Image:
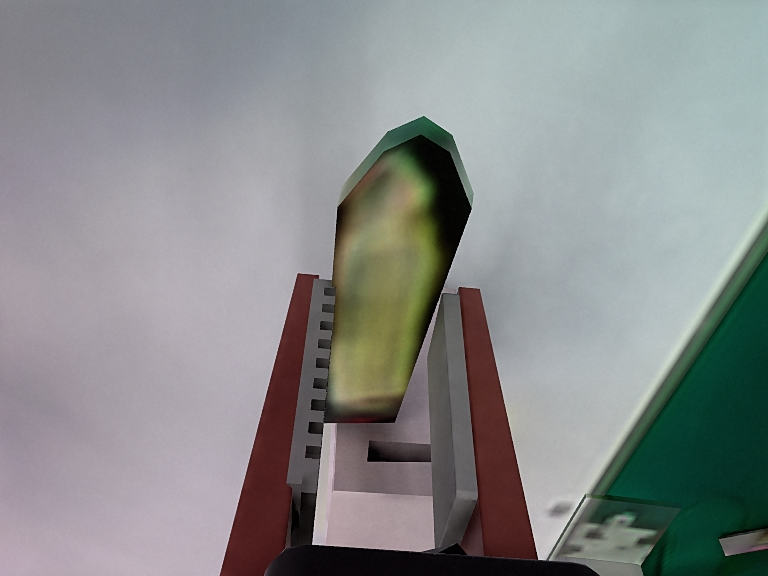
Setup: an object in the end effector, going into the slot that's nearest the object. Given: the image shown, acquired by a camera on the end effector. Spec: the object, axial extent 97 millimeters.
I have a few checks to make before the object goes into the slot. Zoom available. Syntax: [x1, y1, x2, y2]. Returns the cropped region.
[180, 146, 610, 576]
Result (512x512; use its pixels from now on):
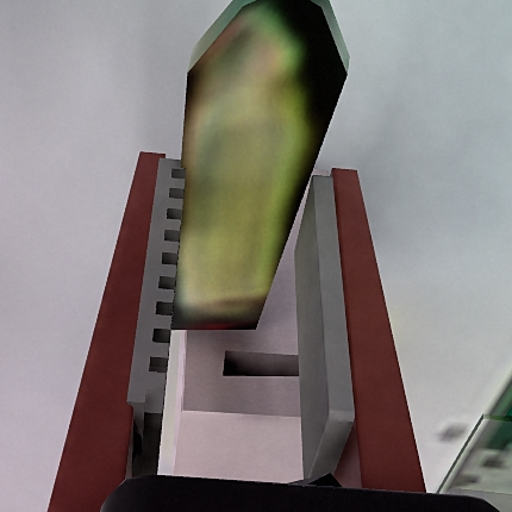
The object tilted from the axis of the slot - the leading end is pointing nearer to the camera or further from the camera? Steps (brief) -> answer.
If it were straight, the object would be seen about 40° from end-on
It's seen about 23° from end-on
Its back end leans 40 - 23 = 17° nearer to the camera, so its leading end points further from the camera
Final answer: further
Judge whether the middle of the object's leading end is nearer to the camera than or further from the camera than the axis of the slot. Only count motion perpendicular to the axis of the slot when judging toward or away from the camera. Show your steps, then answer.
Leading end at (213, 322), slot at (272, 366)
Gap along the axis ≈ 1.4 mm
Pushed straight in, it lands at (213, 327)
Its miss has a component of 27.0 px further from the camera
Scale that way ≈ 3.9 px/mm
Offset = 27.0 / 3.9 = 6.9 mm
Final answer: further
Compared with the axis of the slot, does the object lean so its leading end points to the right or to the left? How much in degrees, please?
left, 2 degrees
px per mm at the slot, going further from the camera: 4.0
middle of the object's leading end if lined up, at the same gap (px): (273, 361)
